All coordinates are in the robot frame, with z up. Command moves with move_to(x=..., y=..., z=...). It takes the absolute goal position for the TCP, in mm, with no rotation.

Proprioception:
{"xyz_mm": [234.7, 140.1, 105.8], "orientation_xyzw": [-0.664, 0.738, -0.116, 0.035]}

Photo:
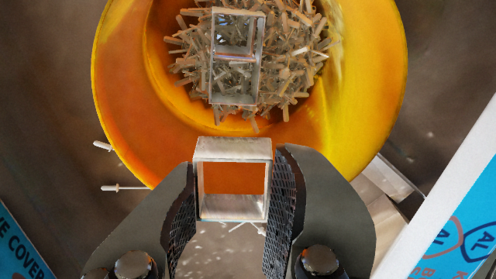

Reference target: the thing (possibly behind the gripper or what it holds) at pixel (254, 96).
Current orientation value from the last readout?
[-0.664, 0.738, -0.116, 0.035]

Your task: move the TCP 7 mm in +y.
move_to(x=234.7, y=147.1, z=105.8)
